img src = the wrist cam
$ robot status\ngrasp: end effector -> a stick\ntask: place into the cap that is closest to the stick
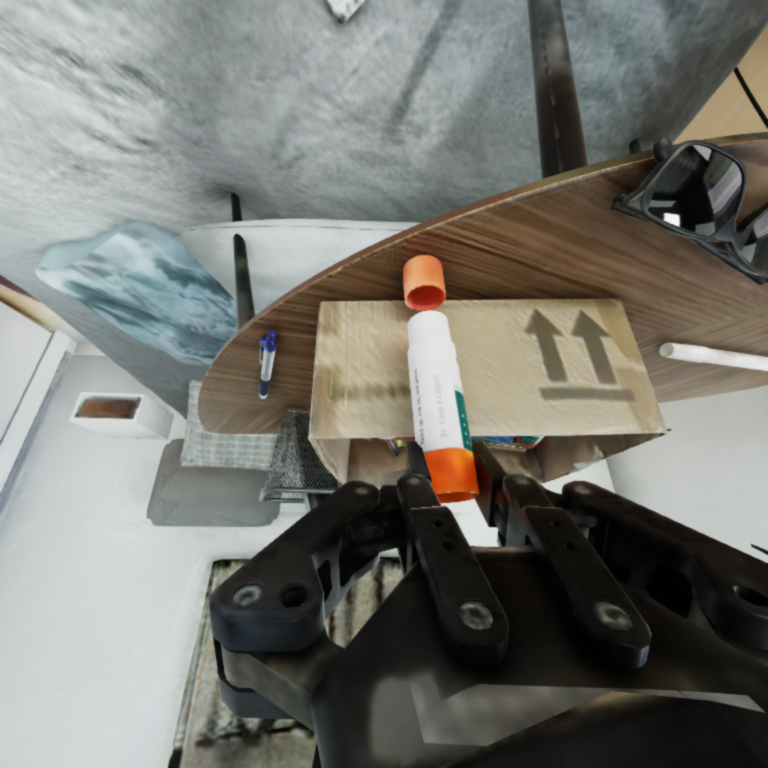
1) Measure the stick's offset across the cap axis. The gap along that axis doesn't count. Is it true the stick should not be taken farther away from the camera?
No

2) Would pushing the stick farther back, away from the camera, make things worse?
No

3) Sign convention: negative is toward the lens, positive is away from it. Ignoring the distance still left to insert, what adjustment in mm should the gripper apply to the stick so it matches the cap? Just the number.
7.4

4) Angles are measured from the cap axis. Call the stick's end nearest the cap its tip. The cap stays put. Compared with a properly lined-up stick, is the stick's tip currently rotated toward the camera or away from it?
The tip is rotated 3.8° away from the camera.
